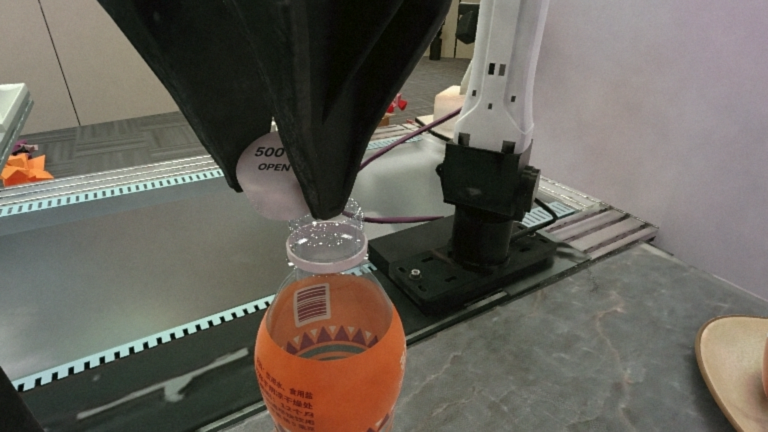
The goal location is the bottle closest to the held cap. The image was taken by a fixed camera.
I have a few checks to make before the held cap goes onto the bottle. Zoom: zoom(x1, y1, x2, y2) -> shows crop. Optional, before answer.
zoom(210, 110, 410, 310)
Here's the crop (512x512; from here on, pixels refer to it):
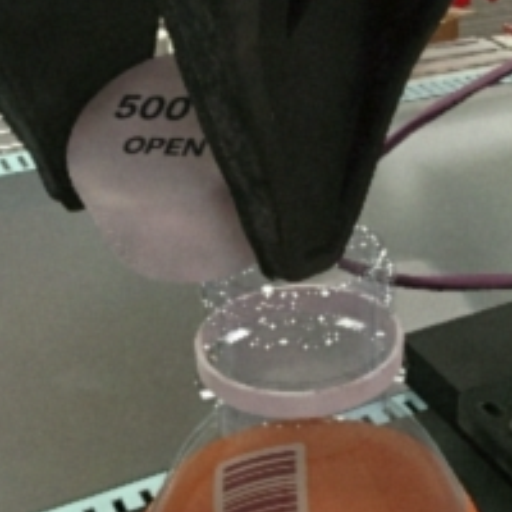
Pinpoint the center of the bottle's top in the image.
(296, 253)
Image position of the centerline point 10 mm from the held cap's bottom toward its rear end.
(185, 144)
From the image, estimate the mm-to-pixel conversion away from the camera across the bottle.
3.4
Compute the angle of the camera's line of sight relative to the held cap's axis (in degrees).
45°
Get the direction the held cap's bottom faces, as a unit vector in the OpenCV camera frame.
[0.15, 0.58, 0.80]
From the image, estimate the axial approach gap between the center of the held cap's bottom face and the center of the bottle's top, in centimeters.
0.70 cm
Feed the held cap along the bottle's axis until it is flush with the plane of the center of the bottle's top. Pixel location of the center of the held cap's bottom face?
(214, 239)
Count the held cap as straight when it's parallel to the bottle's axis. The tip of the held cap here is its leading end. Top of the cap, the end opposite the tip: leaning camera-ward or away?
Camera-ward
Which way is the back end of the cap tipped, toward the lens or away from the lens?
Toward the lens
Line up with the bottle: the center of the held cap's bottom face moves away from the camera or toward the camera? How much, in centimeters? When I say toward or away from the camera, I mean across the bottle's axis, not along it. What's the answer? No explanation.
toward, 0.57 cm
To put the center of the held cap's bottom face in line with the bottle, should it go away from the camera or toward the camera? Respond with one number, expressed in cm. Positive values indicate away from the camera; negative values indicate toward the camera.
-0.57
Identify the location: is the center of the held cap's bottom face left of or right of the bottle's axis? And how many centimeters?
left, 1.10 cm
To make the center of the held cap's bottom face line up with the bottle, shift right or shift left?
right
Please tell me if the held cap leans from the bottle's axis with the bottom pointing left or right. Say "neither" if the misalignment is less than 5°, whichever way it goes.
right
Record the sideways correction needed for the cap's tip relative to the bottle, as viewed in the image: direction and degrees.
Left, 14°
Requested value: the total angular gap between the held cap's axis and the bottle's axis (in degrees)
27°
